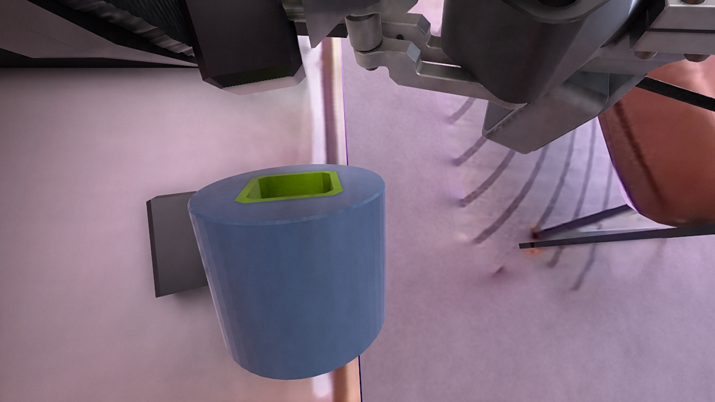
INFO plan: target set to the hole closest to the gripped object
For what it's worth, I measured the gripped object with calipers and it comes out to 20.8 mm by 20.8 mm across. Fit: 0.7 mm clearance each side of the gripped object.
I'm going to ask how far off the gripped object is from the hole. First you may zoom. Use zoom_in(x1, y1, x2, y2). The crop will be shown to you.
zoom_in(70, 0, 460, 390)
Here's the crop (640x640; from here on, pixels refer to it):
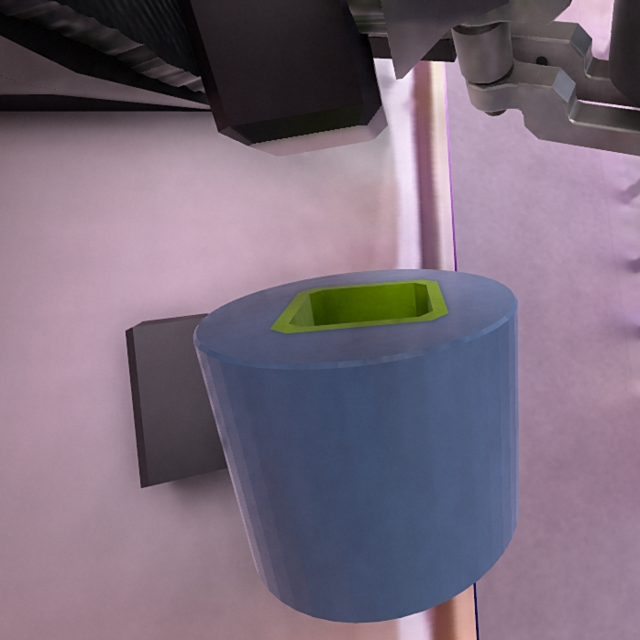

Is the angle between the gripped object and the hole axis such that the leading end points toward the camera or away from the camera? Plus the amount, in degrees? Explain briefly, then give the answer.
Leading end at [318, 142]
10 mm back along its center line: [298, 66]
If it were straight, that would be at [306, 64]
The difference has a component of 1.4 px away from the camera
At about 1.61 px/mm, that's 1.4 / 1.61 = 0.9 mm
Its back end leans asin(0.9 / 10) = 5° that way, so its leading end points toward the camera
Answer: toward, 5°

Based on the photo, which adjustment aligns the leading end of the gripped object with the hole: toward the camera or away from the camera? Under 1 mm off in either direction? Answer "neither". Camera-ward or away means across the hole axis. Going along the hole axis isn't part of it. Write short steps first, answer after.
Leading end at [318, 142], hole at [365, 301]
Gap along the axis ≈ 25.8 mm
Pushed straight in, it lands at [342, 310]
Its miss has a component of 5.9 px toward the camera
Scale that way ≈ 1.61 px/mm
Offset = 5.9 / 1.61 = 3.7 mm
Answer: away

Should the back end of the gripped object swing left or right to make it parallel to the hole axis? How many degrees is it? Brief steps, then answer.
Leading end at [318, 142]
10 mm back along its center line: [298, 66]
If it were straight, that would be at [306, 64]
The difference has a component of 8.9 px left
At about 7.57 px/mm, that's 8.9 / 7.57 = 1.2 mm
Its back end leans asin(1.2 / 10) = 7° that way, so its leading end points right
Answer: right, 7°
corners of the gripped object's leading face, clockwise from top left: [222, 145], [380, 118], [387, 139], [269, 160]
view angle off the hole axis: 74°
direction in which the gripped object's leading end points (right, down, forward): [0.18, 0.94, 0.29]
